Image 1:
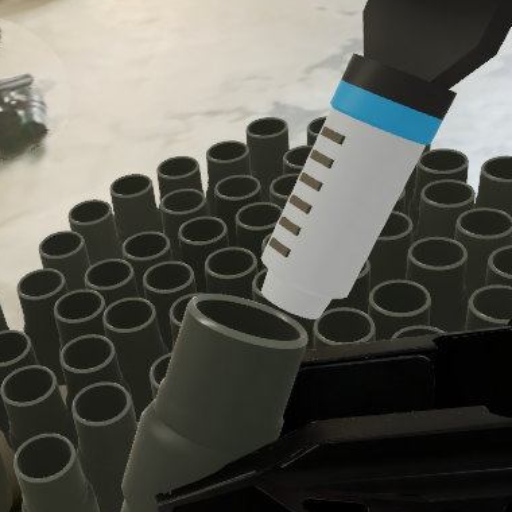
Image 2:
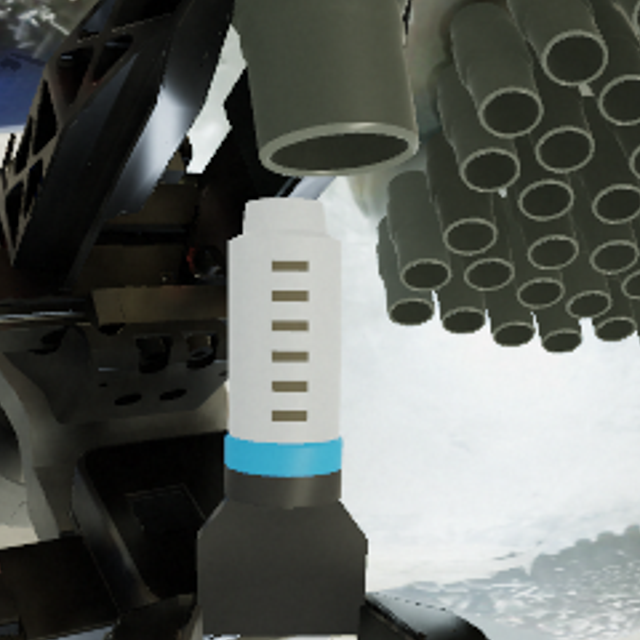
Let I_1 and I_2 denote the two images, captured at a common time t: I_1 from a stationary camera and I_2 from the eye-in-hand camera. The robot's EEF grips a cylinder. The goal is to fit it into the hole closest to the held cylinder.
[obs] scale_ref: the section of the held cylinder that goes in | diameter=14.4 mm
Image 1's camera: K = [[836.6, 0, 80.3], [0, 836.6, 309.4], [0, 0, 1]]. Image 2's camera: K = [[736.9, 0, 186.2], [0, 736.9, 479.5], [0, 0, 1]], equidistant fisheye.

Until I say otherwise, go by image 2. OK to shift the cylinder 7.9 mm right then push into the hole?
Not yet. Tilt the cylinder's rear end 6.2° right and 4.3° closer to the camera, pivoting on its leading end. Then make that move, and push it straight in.
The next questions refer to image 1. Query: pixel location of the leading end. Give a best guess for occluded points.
(290,303)
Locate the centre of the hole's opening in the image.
(248,316)
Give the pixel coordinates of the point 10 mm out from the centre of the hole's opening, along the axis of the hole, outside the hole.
(266,261)
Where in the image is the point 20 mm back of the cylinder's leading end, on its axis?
(347,188)
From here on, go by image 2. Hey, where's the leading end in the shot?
(284,203)
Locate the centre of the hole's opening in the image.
(340,156)
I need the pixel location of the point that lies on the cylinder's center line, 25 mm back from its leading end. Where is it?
(285,395)
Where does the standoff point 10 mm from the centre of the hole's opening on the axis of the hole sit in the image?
(349,230)
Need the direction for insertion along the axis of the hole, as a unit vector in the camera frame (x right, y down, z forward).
[-0.10, -0.99, -0.12]
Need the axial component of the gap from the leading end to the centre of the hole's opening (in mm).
5.8
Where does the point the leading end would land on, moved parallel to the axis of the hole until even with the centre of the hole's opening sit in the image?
(279,161)
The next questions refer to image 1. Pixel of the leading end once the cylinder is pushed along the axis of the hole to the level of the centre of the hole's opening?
(279,336)
